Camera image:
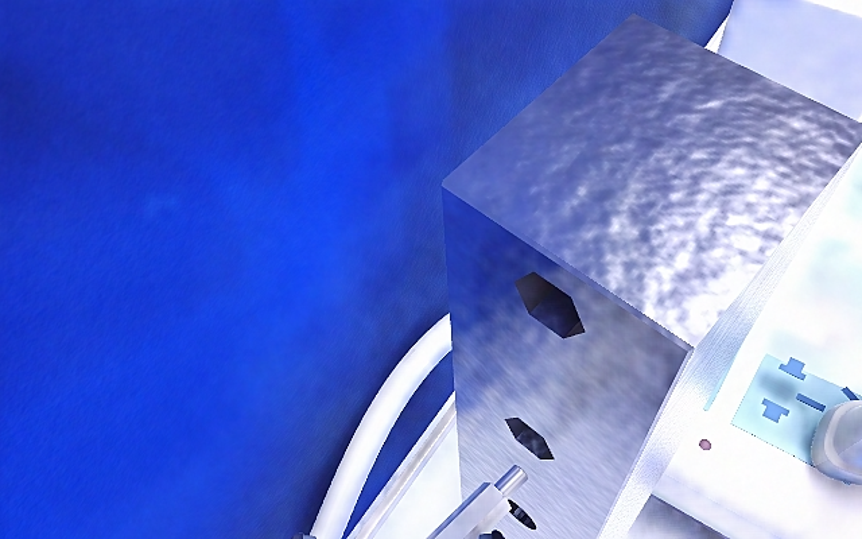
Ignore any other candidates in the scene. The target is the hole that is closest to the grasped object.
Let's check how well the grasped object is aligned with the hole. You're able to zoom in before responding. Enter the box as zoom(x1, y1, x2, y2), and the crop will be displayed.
zoom(460, 319, 680, 539)
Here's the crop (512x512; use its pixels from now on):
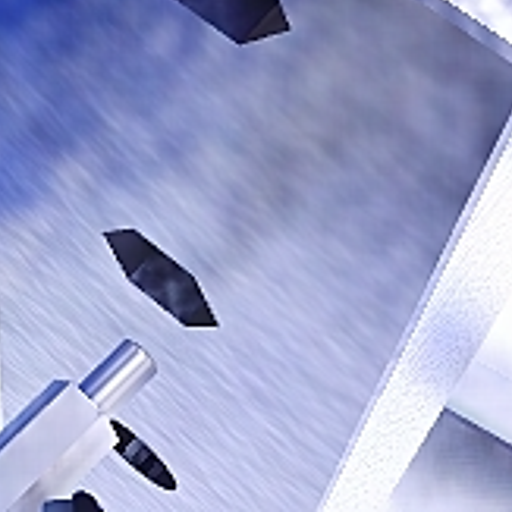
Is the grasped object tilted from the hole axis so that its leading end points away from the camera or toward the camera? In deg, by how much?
0.0°
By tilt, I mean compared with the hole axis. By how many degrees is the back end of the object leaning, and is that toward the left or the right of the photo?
4.4°, toward the left.
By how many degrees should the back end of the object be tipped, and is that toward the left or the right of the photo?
4.4°, toward the right.
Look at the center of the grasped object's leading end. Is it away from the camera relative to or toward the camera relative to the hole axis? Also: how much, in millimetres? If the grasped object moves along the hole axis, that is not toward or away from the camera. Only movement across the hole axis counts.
away, 2.1 mm
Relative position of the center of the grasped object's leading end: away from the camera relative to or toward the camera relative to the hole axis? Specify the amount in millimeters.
away, 2.1 mm
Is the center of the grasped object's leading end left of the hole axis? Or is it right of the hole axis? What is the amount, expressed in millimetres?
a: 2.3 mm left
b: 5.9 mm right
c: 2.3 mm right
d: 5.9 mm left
c
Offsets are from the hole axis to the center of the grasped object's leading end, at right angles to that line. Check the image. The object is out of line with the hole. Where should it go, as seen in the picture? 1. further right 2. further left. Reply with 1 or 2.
2
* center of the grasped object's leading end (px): (142, 355)
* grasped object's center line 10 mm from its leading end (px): (30, 465)
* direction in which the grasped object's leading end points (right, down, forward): [0.73, -0.58, 0.36]
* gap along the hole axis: 3.9 mm
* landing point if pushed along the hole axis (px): (180, 311)
